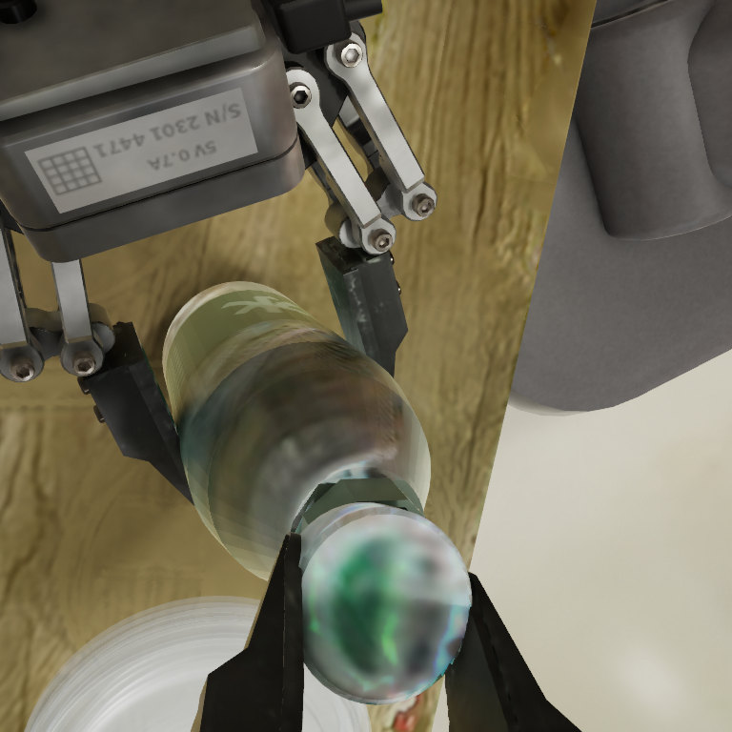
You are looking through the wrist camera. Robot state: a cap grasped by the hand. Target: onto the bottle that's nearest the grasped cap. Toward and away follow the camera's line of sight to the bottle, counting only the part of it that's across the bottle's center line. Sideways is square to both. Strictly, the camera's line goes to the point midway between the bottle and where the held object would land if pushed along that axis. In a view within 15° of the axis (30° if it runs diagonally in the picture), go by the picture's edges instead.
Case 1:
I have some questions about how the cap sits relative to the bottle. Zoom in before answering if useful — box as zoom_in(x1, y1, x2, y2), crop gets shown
zoom_in(190, 432, 490, 732)
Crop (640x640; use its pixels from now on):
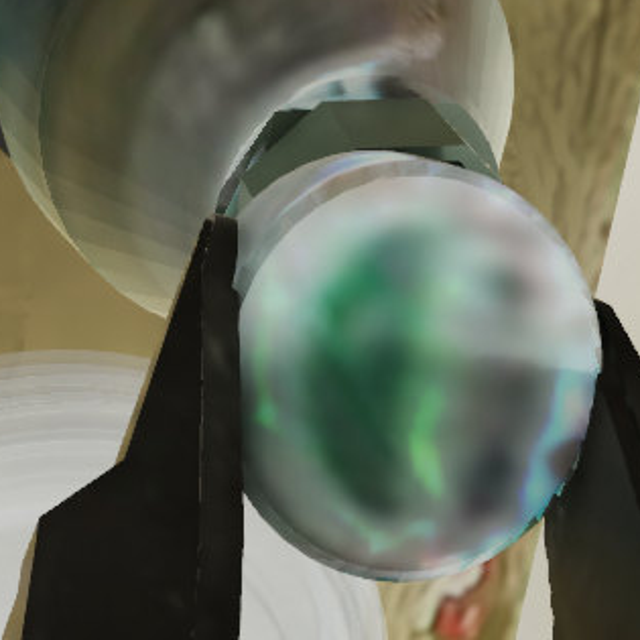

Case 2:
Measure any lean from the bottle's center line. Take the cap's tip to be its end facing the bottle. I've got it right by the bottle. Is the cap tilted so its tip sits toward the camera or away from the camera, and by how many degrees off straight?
Tip away from the camera, 17°

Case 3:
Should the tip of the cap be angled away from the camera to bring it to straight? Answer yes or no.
no

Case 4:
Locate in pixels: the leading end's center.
[370, 338]

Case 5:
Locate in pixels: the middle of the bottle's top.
[400, 277]

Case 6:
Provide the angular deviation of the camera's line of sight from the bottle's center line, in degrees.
32

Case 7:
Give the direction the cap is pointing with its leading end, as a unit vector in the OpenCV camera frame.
[-0.24, 0.08, 0.97]

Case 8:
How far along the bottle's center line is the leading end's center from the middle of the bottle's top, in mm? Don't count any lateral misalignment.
5 mm

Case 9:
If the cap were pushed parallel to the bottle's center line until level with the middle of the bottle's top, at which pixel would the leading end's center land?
[352, 306]

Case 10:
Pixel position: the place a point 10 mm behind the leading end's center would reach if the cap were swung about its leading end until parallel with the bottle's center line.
[408, 402]
